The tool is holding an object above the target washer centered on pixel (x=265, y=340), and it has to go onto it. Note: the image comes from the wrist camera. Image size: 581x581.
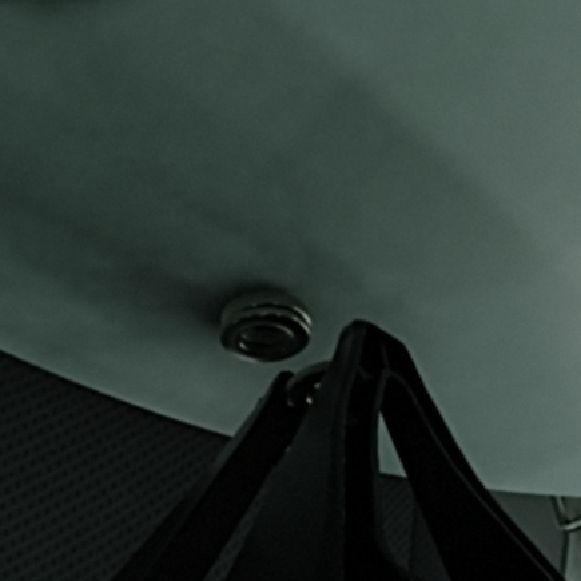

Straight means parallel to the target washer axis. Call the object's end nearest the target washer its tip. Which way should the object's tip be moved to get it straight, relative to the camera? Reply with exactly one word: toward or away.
toward

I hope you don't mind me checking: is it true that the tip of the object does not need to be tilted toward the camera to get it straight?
No

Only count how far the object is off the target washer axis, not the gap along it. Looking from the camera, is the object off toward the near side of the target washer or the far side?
Near side

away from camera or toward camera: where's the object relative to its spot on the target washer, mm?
toward camera, 1 mm

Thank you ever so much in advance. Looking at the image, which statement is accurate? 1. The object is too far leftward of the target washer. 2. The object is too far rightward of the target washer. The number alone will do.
2

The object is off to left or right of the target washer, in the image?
Right

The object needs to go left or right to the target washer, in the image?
Left
